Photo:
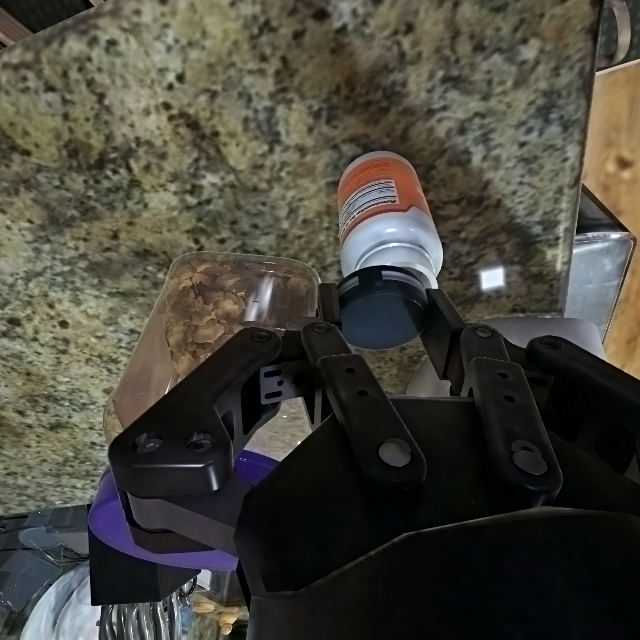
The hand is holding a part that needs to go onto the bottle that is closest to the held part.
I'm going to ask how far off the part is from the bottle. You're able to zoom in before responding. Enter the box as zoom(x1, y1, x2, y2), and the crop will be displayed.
zoom(240, 150, 480, 390)
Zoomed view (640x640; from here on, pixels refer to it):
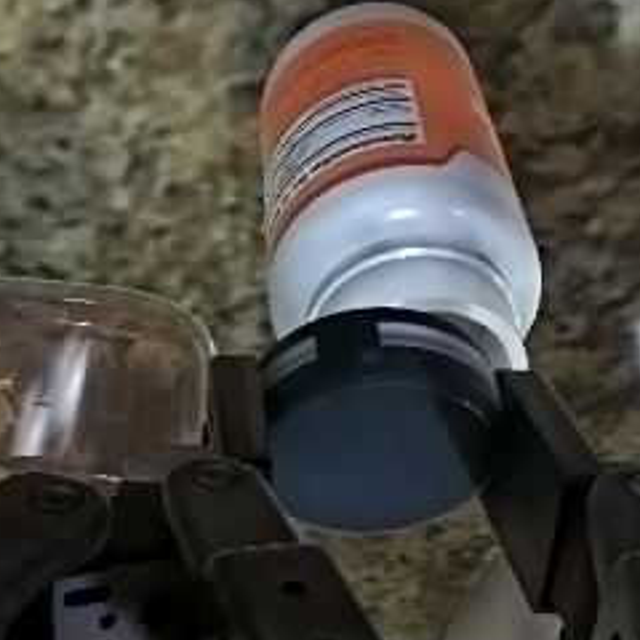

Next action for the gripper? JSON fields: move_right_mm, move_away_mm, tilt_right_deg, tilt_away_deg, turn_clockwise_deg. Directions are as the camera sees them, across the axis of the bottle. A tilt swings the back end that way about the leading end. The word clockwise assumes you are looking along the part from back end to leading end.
{"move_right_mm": 8.5, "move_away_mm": 9.8, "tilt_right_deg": 1, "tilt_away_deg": -7, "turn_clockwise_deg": 0}
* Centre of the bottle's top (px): (419, 384)
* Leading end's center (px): (368, 395)
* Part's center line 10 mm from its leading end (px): (373, 444)
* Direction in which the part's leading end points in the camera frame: [0.00, -0.77, 0.64]
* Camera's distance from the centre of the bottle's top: 19.0 cm
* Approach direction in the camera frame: [0.01, -0.69, 0.72]
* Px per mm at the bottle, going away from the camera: 4.4
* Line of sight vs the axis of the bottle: 41°
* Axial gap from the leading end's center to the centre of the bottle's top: 11.9 mm
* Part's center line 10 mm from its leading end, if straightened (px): (373, 438)
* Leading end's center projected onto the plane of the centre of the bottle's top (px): (361, 348)
